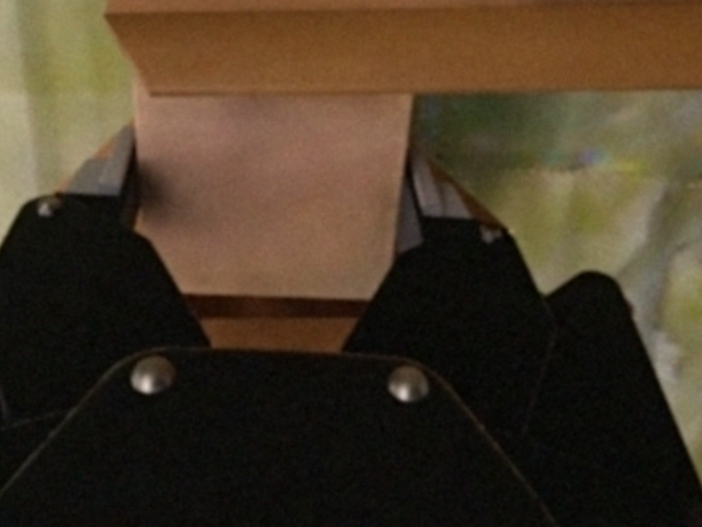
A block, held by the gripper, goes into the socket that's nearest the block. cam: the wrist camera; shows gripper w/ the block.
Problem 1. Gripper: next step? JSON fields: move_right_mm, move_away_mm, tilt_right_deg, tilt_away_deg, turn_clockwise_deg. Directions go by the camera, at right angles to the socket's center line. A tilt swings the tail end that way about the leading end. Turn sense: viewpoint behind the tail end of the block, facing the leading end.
{"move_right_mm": 0.4, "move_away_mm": 4.9, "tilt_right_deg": 0, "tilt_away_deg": -8, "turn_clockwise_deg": -3}

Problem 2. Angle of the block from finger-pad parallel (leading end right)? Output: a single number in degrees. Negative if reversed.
2.0
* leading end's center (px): (269, 222)
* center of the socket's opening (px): (270, 233)
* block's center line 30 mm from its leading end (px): (274, 125)
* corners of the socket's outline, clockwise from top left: (167, 161), (360, 162), (389, 317), (155, 323)
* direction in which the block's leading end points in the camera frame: [-0.10, 0.84, 0.54]
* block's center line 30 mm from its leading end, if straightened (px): (274, 135)
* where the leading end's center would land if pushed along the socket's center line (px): (267, 246)
